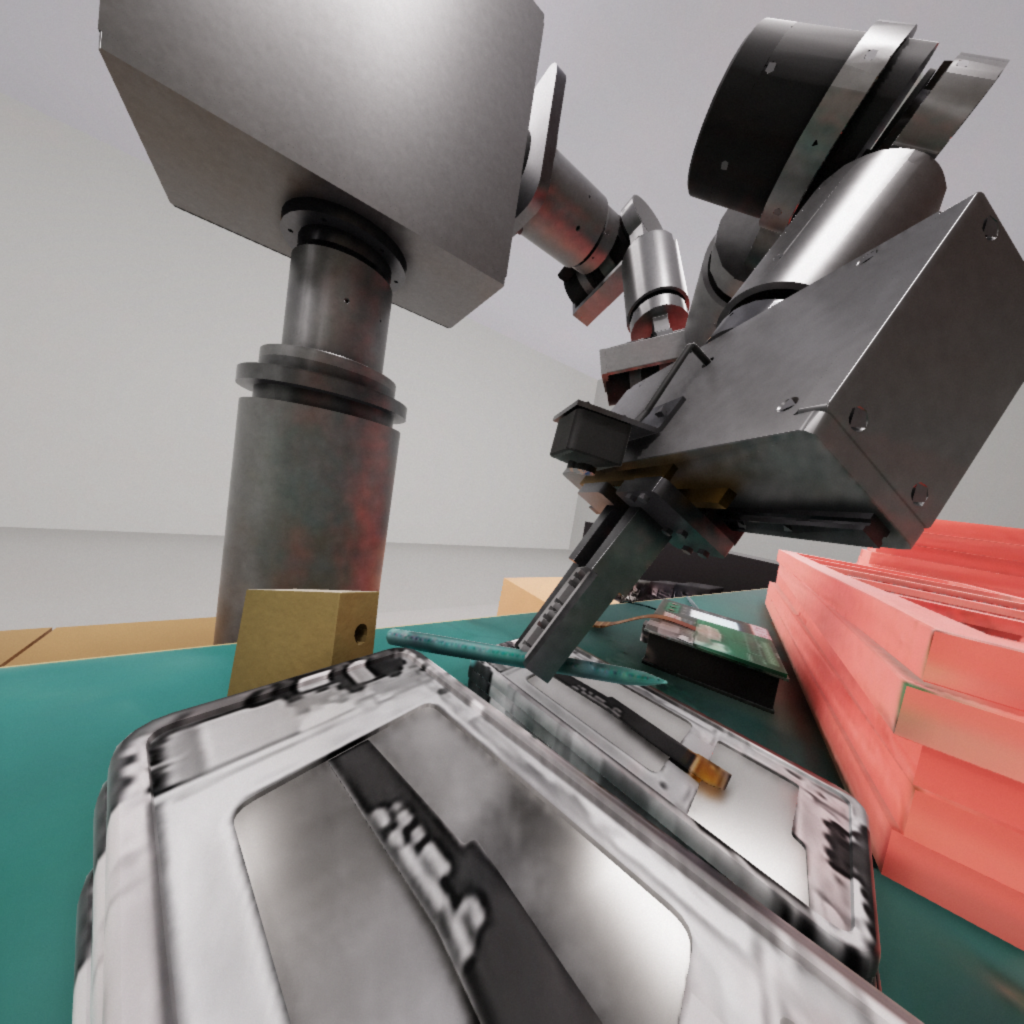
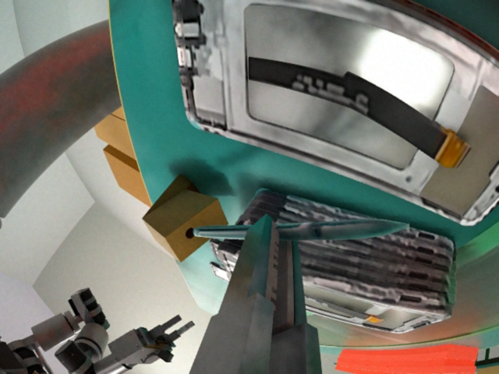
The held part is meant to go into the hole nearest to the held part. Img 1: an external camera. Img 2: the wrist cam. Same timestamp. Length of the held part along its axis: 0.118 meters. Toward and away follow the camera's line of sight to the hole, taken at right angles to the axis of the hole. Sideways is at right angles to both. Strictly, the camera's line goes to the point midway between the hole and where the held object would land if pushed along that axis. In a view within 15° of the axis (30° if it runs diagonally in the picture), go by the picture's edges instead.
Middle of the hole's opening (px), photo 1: (361, 634)
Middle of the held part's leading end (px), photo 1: (388, 636)
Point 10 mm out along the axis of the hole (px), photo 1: (380, 635)
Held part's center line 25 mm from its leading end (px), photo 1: (444, 645)
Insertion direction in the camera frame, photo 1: [-0.96, 0.04, 0.28]
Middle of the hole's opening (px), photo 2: (190, 232)
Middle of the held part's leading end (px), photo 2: (196, 231)
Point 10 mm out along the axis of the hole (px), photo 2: (198, 237)
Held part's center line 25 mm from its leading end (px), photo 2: (218, 231)
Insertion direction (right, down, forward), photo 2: [-0.70, -0.12, 0.71]
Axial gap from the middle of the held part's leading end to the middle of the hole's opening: 10.2 mm
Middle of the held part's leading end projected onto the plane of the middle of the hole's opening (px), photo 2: (188, 226)
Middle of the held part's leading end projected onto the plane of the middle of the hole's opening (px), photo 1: (368, 634)
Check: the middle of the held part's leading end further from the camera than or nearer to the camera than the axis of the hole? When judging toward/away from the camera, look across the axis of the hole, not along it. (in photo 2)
Nearer
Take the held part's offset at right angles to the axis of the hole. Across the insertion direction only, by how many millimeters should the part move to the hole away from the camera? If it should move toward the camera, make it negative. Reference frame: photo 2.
+3.8 mm
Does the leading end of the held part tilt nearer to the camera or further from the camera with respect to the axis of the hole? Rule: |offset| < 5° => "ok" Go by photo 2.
Further
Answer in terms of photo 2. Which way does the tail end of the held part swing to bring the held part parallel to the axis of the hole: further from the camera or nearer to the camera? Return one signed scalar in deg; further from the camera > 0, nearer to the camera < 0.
9
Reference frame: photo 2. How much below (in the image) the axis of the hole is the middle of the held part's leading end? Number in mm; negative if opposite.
-2.9
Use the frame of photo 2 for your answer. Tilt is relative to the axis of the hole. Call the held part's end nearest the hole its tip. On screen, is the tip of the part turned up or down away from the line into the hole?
down
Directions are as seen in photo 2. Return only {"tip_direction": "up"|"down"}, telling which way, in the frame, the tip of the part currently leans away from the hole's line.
{"tip_direction": "down"}
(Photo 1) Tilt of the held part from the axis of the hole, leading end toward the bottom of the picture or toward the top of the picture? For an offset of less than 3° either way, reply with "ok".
Up
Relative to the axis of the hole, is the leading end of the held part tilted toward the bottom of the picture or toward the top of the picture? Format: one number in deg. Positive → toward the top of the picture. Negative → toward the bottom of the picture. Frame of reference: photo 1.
5
